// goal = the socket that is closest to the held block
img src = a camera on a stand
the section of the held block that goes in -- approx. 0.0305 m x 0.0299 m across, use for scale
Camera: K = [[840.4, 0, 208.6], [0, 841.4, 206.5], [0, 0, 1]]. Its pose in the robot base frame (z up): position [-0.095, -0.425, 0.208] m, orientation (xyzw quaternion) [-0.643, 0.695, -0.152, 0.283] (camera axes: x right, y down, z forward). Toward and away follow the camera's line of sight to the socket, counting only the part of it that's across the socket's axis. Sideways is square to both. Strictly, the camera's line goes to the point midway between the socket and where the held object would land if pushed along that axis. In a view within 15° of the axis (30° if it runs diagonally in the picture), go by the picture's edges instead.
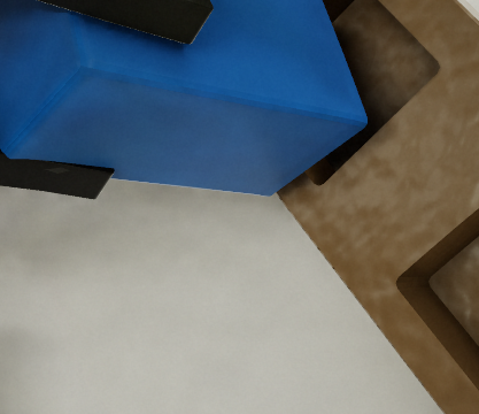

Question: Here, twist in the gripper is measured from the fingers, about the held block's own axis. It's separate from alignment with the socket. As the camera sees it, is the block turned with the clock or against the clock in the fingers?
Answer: with
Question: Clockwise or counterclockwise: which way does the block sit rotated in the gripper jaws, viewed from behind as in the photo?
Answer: Clockwise
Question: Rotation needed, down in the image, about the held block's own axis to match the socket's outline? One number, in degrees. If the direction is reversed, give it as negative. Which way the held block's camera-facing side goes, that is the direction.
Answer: -15.8
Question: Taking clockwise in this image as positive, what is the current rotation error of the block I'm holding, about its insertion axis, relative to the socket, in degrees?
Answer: +15.8°
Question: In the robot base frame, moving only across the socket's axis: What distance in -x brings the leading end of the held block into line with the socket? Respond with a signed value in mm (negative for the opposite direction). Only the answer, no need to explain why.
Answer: -4.2
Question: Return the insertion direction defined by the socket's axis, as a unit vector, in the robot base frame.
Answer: [0.43, -0.42, -0.80]
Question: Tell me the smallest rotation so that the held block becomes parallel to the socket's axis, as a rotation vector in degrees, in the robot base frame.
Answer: [14, -3, 9]
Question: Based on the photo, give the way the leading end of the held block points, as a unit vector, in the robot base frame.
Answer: [0.30, -0.66, -0.69]
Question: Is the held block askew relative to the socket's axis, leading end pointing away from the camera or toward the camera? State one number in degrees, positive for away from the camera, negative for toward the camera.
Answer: -15.5
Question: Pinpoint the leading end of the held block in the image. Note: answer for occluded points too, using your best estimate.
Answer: [294, 99]
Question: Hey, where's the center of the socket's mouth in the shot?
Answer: [327, 71]
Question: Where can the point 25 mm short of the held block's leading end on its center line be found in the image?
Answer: [195, 78]
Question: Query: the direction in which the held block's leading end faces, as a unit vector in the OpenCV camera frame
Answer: [0.78, 0.07, 0.63]
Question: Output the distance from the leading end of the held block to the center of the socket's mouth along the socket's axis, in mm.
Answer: 6.8
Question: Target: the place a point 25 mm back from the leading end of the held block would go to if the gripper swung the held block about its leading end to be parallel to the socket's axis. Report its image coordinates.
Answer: [225, 75]
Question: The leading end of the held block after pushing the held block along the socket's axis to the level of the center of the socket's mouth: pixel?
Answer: [309, 104]
